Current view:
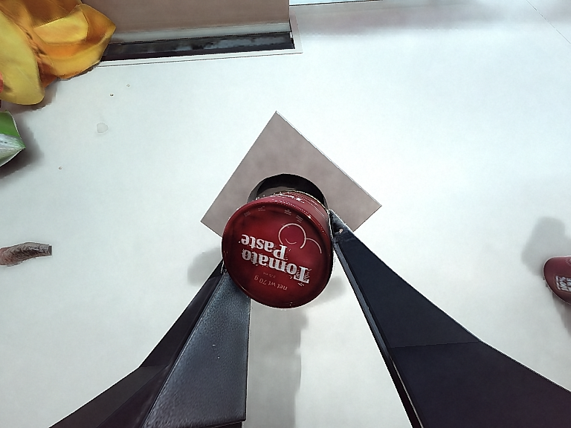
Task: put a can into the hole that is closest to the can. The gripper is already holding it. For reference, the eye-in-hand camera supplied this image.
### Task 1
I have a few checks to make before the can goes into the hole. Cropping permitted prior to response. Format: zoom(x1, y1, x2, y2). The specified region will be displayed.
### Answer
zoom(200, 140, 400, 340)
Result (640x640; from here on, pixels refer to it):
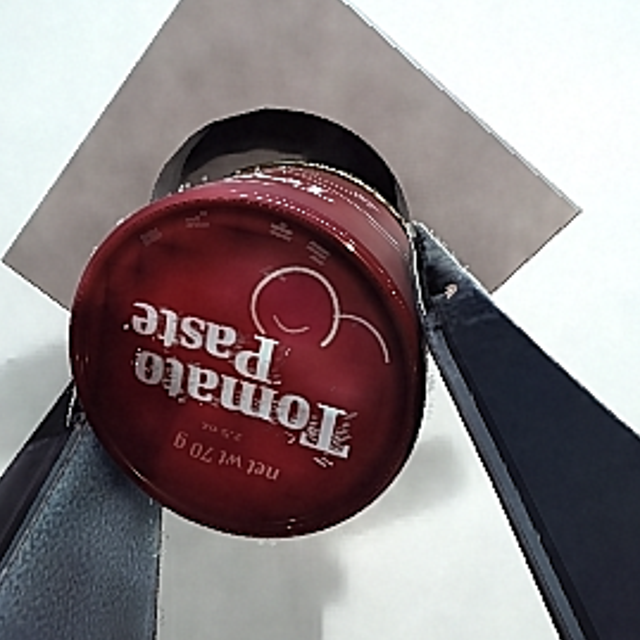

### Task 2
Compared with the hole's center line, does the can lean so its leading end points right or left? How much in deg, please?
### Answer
Right, 10°

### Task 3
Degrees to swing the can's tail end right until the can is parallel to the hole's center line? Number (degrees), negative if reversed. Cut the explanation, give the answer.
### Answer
+10

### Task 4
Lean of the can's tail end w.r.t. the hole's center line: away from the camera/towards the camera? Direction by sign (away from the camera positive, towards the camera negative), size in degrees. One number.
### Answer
-4

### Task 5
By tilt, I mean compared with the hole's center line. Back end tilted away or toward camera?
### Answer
toward

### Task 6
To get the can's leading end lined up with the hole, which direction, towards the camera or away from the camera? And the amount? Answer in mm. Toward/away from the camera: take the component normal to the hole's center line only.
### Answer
Towards, 7.6 mm

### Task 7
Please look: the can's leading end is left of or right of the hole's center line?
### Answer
Right

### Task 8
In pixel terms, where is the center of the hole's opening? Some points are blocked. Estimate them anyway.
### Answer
(278, 243)

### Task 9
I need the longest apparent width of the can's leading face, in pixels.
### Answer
268 px

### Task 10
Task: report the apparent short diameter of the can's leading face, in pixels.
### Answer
248 px

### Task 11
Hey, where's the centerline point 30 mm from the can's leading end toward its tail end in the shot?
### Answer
(247, 352)

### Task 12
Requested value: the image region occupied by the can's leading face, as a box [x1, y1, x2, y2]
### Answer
[170, 159, 431, 415]

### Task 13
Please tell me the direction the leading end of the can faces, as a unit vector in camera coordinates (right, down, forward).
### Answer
[0.26, -0.20, 0.95]

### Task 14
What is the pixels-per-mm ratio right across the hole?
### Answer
4.7

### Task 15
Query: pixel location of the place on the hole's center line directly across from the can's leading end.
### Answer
(275, 254)

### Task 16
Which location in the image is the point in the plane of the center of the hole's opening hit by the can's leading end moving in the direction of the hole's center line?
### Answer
(294, 280)
